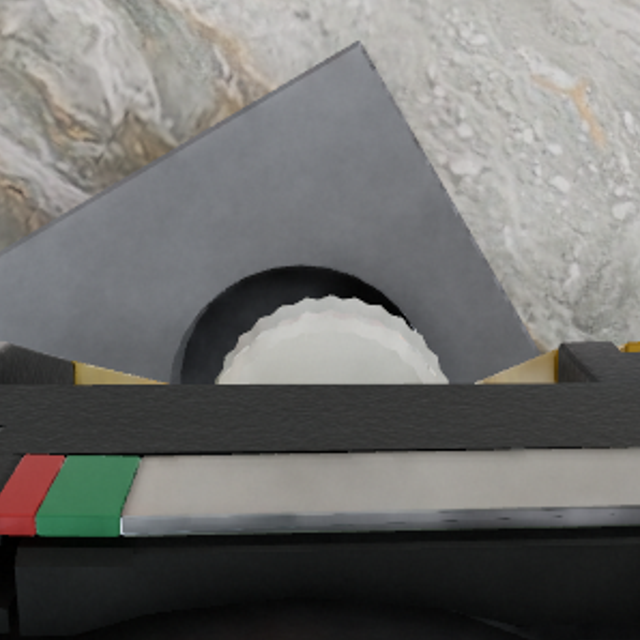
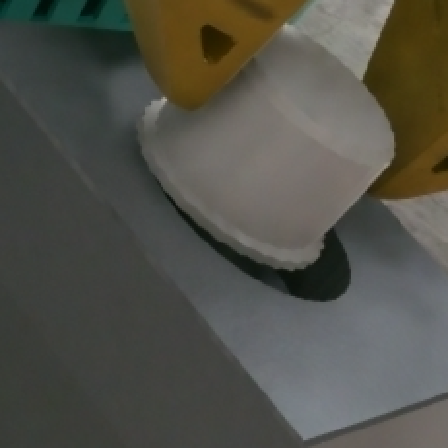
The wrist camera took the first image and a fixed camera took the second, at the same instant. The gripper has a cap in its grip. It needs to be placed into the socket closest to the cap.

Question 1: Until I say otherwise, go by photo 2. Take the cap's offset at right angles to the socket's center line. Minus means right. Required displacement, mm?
-5 mm
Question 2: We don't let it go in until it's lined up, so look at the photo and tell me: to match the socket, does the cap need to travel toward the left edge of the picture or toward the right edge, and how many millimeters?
Toward the right edge, 5 mm
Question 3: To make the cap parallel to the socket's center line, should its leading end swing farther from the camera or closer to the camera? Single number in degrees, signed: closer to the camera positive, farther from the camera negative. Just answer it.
0.3
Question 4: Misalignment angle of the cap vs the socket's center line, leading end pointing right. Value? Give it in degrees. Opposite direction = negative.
-1.4
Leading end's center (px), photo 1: (331, 416)
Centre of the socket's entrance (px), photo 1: (301, 398)
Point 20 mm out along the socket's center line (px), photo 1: (296, 425)
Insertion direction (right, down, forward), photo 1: [0.02, -0.04, 1.00]
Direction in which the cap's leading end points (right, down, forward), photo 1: [0.03, -0.02, 1.00]
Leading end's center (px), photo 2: (229, 185)
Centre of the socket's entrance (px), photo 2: (251, 209)
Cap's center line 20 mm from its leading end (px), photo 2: (314, 87)
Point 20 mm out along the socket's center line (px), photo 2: (334, 109)
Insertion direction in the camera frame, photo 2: [-0.61, 0.70, 0.38]
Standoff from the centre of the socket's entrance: 0.001 m
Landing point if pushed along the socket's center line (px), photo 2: (225, 190)
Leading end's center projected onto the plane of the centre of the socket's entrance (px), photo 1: (331, 414)
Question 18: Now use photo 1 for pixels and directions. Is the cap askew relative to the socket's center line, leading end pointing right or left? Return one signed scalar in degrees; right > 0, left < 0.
1.0
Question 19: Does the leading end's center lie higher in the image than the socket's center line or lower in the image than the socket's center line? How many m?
Lower, 0.002 m
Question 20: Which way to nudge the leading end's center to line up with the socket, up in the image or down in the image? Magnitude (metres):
Up, 0.002 m
